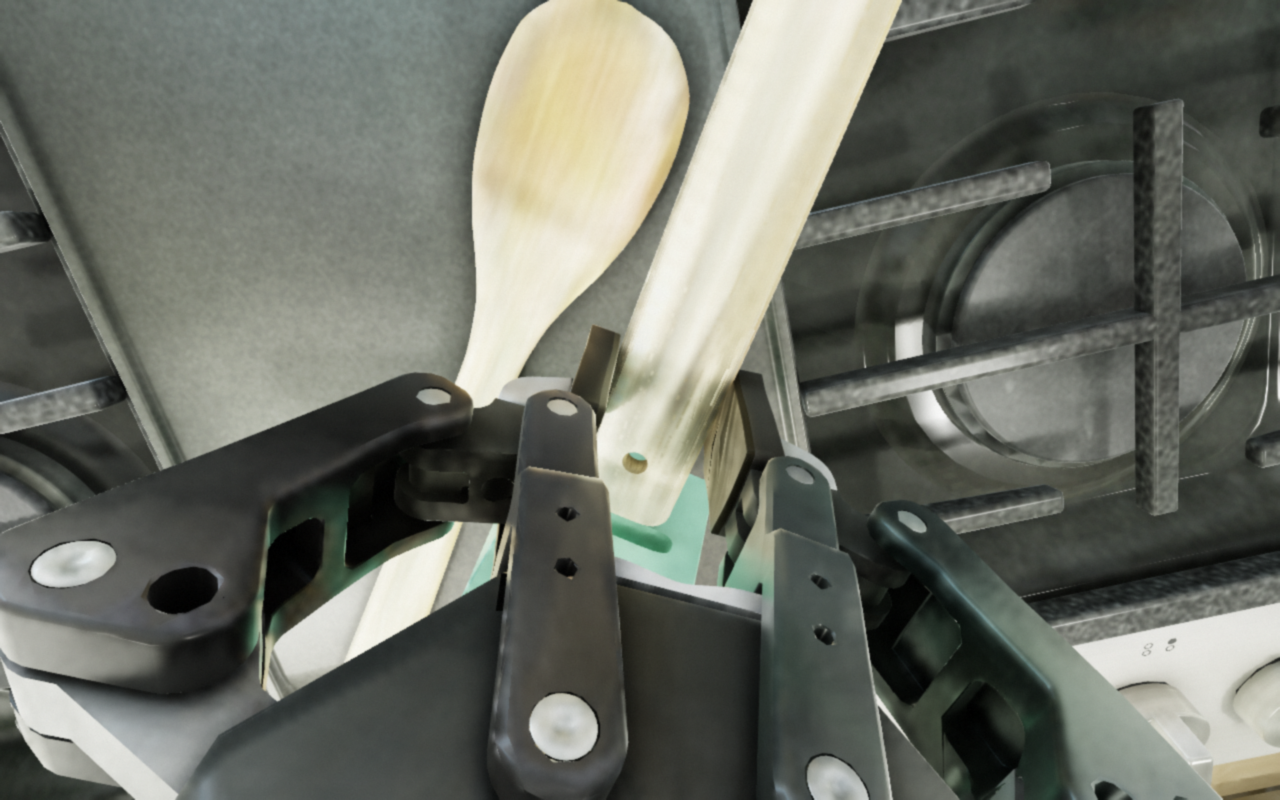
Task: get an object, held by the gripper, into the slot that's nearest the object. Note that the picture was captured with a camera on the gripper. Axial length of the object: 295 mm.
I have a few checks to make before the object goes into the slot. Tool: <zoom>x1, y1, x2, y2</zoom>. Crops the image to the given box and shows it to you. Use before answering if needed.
<zoom>430, 210, 850, 630</zoom>
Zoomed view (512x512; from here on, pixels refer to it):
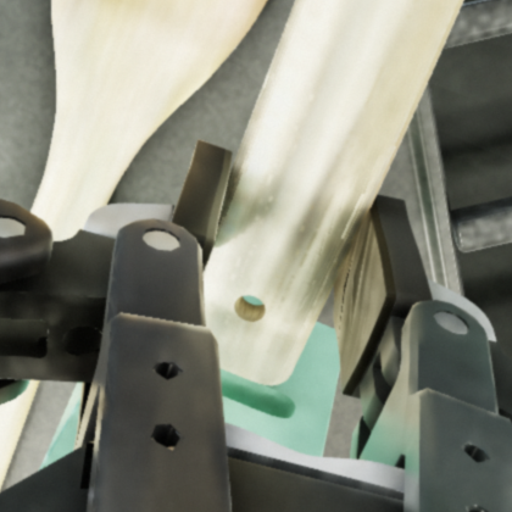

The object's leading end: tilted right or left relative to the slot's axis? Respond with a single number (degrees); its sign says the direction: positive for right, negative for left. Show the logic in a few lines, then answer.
Leading end at (227,362)
50 mm back along its center line: (304,173)
If it were straight, that would be at (307,177)
The difference has a component of 3.6 px left
At about 5.58 px/mm, that's 3.6 / 5.58 = 0.6 mm
Its back end leans asin(0.6 / 50) = 1° that way, so its leading end points right
=> 1

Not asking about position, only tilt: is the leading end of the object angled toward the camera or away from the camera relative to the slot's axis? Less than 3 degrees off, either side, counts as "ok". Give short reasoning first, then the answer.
If it were straight, the object would be seen about 45° from end-on
It's seen about 46° from end-on
Its back end leans 46 - 45 = 1° away from the camera, so its leading end points toward the camera
=> ok

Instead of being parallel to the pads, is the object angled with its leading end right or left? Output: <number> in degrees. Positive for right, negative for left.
-1

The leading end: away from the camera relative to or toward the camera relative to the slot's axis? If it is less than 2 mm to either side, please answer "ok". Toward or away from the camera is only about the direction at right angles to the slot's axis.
Away

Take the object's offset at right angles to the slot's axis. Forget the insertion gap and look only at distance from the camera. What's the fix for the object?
Move it toward the camera.

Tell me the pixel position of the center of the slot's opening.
(234,386)

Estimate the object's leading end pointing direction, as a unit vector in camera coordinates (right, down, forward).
[-0.30, 0.77, 0.56]

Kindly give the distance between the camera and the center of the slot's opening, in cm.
17.0 cm

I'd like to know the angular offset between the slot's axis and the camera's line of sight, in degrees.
44 degrees

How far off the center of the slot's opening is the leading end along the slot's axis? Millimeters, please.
2.7 mm

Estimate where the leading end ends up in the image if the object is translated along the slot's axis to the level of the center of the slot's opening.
(224,370)
